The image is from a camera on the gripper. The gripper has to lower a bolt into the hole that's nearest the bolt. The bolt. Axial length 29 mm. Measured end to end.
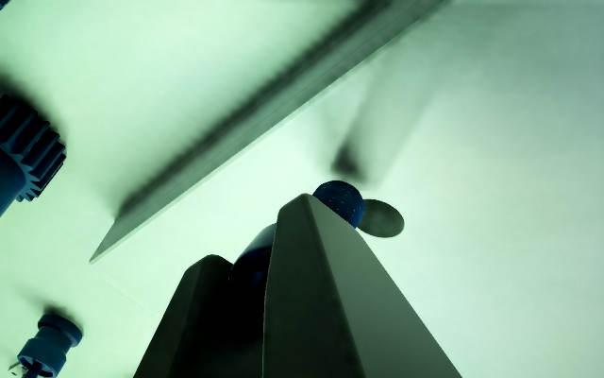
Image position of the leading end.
(338,204)
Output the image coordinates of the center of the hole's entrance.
(376,219)
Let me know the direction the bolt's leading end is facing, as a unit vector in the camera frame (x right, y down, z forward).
[0.30, -0.36, 0.88]
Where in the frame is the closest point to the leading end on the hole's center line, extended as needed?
(370,236)
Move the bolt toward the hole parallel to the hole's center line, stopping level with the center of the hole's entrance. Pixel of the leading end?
(345,187)
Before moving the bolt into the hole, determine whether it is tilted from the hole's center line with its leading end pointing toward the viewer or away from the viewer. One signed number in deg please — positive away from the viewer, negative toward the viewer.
25
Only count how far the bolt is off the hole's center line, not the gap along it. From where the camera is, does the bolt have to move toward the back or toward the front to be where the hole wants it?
back
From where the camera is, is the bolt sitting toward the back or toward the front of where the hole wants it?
front
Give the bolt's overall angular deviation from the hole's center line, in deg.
25
